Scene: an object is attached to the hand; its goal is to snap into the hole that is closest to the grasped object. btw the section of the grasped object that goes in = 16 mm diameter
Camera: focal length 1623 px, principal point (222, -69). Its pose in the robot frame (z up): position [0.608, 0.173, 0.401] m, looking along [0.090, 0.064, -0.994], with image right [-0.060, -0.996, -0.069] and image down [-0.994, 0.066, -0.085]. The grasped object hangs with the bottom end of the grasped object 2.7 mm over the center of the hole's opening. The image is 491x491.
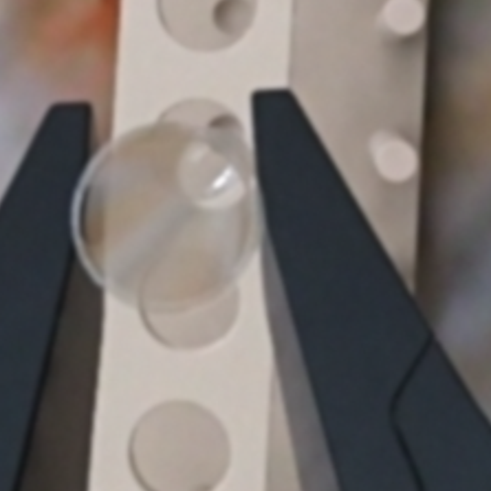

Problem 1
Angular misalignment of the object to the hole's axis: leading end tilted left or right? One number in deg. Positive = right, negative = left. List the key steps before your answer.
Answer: Leading end at (215, 170)
50 mm back along its center line: (207, 177)
If it were straight, that would be at (192, 189)
The difference has a component of 15.7 px right
At about 6.18 px/mm, that's 15.7 / 6.18 = 2.5 mm
Its rear end leans asin(2.5 / 50) = 3° that way, so its leading end points left
Answer: -3
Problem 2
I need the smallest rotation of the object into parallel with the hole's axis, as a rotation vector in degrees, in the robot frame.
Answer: [-3, -2, 0]
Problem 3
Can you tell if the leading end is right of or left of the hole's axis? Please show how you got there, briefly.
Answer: Leading end at (215, 170), hole at (198, 150)
Gap along the axis ≈ 2.7 mm
Pushed straight in, it lands at (216, 169)
Its miss has a component of 17.1 px right
Scale that way ≈ 5.15 px/mm
Offset = 17.1 / 5.15 = 3.3 mm
Answer: Right
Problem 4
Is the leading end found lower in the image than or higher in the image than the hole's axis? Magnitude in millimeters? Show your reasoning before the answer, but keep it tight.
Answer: Leading end at (215, 170), hole at (198, 150)
Gap along the axis ≈ 2.7 mm
Pushed straight in, it lands at (216, 169)
Its miss has a component of 19.2 px down in the image
Scale that way ≈ 5.21 px/mm
Offset = 19.2 / 5.21 = 3.7 mm
Answer: Lower, 3.7 mm
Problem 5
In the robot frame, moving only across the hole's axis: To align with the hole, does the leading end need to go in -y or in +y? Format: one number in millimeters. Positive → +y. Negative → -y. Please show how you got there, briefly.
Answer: Move right ≈ -3.3 mm, along [-0.06, -1.00, 0.00]
Move down in the image ≈ -3.7 mm, along [-1.00, 0.06, 0.00]
y: -3.3 × -1.0 + -3.7 × 0.06 = 3.1 mm
Answer: 3.1
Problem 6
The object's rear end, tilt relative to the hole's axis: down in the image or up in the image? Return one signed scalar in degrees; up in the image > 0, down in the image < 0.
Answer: 2
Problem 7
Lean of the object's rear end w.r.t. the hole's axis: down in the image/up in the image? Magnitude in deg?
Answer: Up, 2 degrees
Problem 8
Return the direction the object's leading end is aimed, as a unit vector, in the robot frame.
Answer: [-0.04, 0.05, -1.00]
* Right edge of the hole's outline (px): (249, 150)
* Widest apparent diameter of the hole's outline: 102 px
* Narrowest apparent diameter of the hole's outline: 100 px
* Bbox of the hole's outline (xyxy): [148, 99, 249, 201]
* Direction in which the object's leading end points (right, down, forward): [0.02, 0.12, 0.99]
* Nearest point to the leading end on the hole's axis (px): (197, 151)
